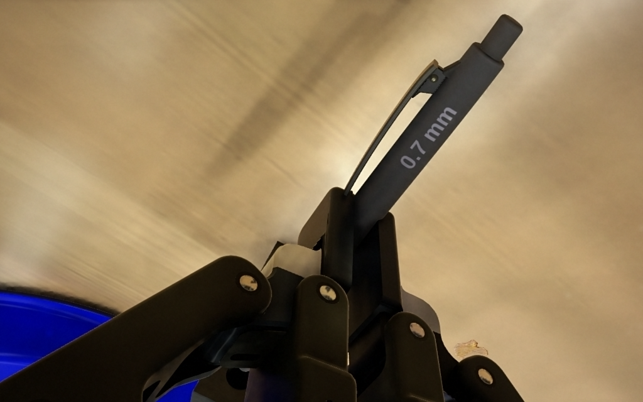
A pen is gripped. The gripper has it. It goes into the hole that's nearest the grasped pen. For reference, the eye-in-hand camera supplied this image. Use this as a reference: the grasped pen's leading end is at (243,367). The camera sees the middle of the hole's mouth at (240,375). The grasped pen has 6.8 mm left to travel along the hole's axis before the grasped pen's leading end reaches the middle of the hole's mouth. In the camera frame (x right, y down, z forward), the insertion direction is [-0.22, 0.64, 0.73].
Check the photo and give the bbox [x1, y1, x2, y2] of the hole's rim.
[226, 362, 255, 389]
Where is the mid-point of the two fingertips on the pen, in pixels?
(344,223)
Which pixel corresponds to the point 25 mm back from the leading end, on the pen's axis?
(278,321)
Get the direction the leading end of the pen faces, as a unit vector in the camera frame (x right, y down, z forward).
[-0.50, 0.71, 0.50]
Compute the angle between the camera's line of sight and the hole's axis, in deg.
26
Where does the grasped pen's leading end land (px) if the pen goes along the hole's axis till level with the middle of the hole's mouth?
(240,376)
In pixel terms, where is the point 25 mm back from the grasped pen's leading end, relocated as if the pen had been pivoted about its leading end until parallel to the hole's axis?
(254,330)
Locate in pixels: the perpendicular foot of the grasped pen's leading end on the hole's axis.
(243,367)
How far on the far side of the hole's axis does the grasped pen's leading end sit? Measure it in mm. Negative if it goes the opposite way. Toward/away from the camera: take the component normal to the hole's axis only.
0
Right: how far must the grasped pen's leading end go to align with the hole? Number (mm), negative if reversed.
0
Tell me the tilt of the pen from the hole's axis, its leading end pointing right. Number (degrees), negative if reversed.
-15
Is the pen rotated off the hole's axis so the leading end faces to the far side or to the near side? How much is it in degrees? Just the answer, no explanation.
15° to the near side
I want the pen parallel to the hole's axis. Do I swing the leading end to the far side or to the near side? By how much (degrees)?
15° to the far side
